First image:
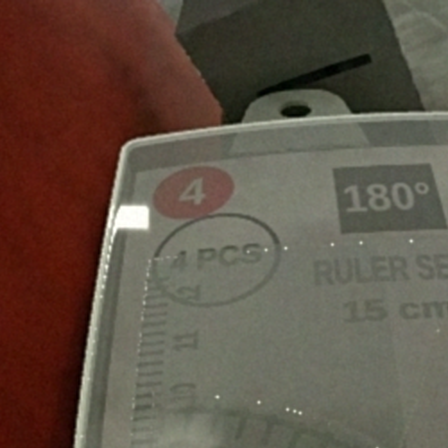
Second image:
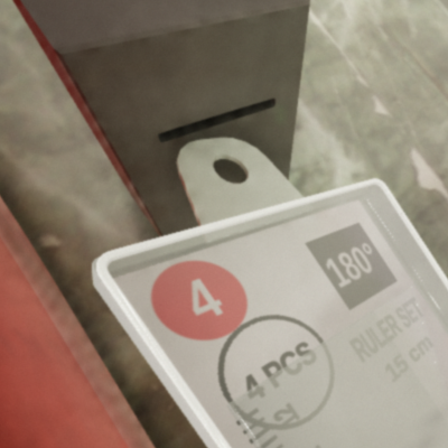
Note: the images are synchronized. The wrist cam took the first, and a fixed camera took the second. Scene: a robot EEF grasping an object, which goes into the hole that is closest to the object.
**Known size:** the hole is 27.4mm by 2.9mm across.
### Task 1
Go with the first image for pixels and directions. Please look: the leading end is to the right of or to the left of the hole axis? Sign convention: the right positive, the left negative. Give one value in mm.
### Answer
-4.3
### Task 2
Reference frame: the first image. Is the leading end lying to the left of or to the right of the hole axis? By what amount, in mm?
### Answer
Left, 4.3 mm
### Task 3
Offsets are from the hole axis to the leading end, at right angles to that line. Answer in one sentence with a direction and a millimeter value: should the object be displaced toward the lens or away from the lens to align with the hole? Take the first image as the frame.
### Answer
It should be displaced 2.0 mm toward the lens.
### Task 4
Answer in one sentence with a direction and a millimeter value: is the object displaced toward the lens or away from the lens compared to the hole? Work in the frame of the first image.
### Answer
It is displaced 2.0 mm away from the lens.
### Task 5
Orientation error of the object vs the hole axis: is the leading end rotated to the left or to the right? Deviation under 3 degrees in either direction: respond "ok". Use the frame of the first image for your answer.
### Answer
ok
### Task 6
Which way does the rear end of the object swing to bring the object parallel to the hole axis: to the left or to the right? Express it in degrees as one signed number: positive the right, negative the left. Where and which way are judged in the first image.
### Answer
0
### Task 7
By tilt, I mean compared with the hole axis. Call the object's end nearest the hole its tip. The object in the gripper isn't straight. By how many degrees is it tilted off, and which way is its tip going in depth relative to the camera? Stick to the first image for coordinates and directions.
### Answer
2°, tip toward the camera
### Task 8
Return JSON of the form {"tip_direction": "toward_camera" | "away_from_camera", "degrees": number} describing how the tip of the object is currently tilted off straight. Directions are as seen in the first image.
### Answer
{"tip_direction": "toward_camera", "degrees": 2}
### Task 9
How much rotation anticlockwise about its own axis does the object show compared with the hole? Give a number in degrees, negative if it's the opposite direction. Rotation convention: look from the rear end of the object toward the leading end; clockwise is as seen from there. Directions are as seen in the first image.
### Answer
-18
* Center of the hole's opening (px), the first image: [312, 76]
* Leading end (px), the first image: [294, 92]
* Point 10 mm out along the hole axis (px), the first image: [315, 98]
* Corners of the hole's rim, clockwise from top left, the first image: [254, 92], [368, 52], [373, 62], [259, 101]
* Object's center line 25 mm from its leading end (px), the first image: [299, 157]
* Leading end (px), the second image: [210, 140]
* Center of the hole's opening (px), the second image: [221, 119]
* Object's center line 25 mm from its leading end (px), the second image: [273, 235]
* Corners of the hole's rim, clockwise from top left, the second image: [157, 133], [275, 97], [274, 106], [160, 143]
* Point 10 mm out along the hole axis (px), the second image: [246, 155]
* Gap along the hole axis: 3.5 mm
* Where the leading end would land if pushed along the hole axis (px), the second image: [201, 127]
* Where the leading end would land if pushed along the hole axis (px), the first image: [294, 85]
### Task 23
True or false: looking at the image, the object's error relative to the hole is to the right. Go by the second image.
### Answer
False
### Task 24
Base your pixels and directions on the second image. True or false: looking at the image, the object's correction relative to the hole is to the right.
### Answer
True
